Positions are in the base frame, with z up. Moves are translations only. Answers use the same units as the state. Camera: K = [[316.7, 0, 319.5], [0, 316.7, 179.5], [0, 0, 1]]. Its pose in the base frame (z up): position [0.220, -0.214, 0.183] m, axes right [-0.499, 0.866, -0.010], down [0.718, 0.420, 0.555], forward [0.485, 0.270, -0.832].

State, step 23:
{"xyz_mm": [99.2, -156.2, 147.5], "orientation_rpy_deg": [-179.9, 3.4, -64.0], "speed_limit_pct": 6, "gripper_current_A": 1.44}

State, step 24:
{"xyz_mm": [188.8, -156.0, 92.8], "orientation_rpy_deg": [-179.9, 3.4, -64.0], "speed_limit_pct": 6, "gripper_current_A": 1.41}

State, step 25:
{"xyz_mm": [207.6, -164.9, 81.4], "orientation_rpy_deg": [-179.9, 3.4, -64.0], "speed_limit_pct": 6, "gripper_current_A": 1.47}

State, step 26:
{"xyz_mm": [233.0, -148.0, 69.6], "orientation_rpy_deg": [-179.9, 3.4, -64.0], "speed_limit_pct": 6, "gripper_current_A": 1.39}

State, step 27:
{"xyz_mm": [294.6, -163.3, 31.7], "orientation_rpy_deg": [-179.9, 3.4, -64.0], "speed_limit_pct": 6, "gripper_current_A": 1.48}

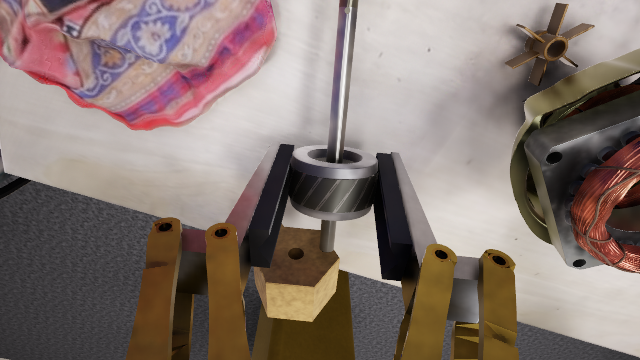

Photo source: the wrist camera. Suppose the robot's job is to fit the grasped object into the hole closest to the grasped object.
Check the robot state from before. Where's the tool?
[294.6, -163.3, 31.7]
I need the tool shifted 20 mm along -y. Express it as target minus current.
[0.0, -20.0, 0.0]
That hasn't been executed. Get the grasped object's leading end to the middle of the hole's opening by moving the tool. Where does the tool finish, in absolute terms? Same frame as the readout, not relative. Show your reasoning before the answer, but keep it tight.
Now at [294.6, -163.3, 31.7]
Move by [10.9, -13.4, 0.8]
x: 294.6 + 10.9 = 305.5
y: -163.3 - 13.4 = -176.7
z: 31.7 + 0.8 = 32.5
Final answer: [305.5, -176.7, 32.5]
